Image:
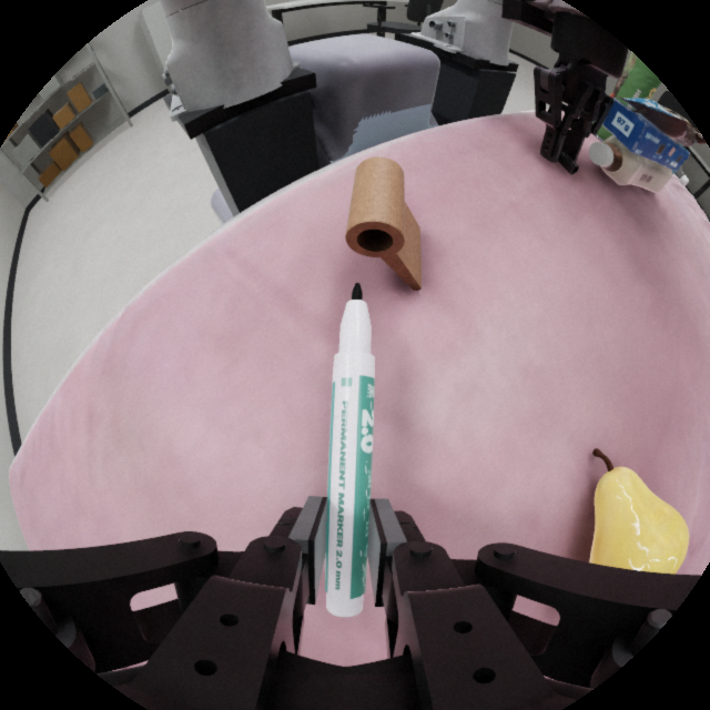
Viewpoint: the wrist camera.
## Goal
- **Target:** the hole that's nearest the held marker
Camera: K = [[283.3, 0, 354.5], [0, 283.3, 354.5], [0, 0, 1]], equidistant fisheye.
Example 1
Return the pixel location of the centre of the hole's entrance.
(374, 240)

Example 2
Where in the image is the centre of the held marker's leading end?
(357, 284)

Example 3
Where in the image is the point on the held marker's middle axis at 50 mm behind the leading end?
(352, 407)

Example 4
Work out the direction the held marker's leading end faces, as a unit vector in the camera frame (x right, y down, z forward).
[0.04, -0.96, 0.26]

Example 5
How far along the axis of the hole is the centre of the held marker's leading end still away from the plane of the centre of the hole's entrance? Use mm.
21.8 mm

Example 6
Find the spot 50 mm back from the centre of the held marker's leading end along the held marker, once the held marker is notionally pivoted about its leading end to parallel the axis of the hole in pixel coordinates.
(345, 406)

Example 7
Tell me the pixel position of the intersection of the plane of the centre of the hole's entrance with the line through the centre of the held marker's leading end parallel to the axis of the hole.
(361, 242)

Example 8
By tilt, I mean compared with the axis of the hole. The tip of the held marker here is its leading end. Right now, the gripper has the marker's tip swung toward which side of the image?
Left

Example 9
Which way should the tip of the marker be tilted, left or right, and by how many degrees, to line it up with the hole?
Right, 3 degrees

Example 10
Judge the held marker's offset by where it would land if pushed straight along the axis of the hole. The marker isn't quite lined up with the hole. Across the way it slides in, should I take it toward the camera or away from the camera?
toward

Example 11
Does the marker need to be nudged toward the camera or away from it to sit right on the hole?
Toward it

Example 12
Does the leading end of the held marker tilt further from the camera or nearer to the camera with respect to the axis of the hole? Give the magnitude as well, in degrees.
0°

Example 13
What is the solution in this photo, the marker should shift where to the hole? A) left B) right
B
